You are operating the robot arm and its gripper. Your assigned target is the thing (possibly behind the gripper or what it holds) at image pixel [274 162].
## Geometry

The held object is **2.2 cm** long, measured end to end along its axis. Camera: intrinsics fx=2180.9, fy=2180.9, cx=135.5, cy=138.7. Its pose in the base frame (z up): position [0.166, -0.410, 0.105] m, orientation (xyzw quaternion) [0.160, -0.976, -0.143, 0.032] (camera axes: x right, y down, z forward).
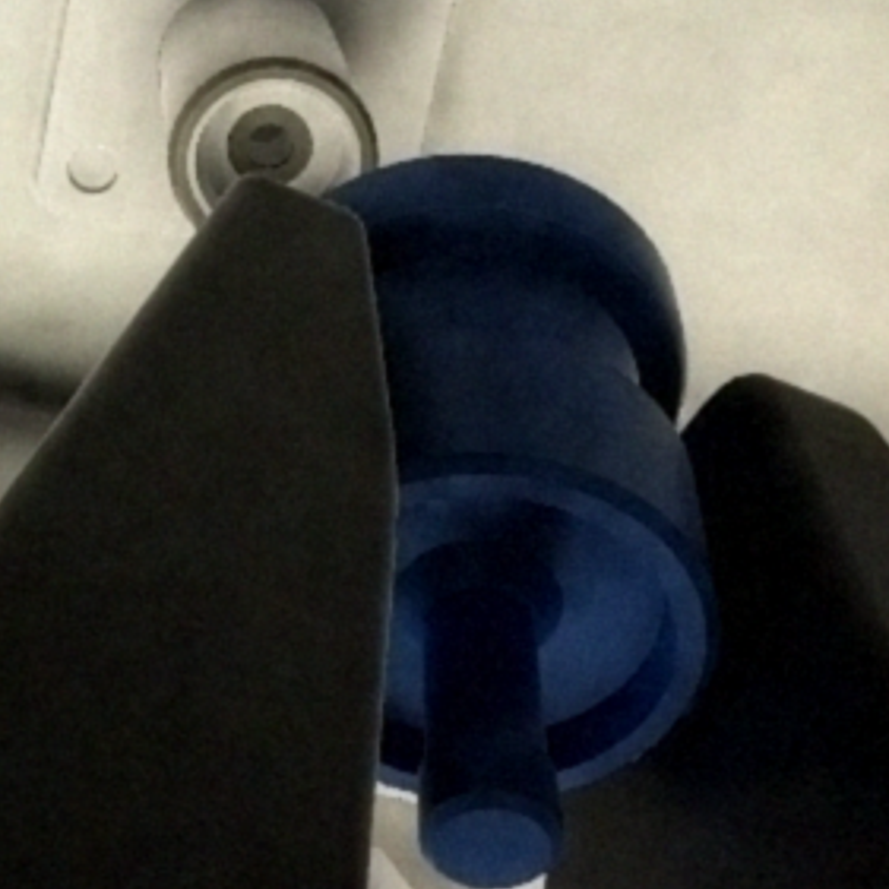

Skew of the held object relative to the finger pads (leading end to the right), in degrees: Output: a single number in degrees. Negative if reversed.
0.8
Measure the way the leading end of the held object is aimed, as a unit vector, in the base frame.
[-0.02, -0.27, -0.96]
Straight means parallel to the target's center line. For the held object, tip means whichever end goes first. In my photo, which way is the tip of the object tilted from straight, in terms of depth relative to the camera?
Toward the camera
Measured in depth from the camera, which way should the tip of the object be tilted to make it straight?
Away from the camera
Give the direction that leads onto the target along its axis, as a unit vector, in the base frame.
[0.00, 0.00, -1.00]
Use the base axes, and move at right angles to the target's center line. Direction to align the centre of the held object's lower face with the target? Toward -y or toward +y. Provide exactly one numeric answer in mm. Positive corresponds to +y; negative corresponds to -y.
0.1
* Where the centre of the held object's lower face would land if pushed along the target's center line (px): (406, 202)
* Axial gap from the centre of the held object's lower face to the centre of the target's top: 13.3 mm
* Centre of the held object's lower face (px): (459, 327)
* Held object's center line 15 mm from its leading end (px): (478, 644)
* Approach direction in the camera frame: [-0.02, -0.29, 0.96]
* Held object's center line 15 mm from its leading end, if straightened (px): (546, 530)
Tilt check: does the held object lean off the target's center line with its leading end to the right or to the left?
Right
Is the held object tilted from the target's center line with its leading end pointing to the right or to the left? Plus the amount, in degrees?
10.6° right
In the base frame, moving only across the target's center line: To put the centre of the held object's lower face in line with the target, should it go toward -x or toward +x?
+x
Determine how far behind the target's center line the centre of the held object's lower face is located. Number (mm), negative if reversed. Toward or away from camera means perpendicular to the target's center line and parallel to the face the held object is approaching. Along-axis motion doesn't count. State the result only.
3.4
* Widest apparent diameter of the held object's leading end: 431 px
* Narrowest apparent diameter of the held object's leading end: 344 px
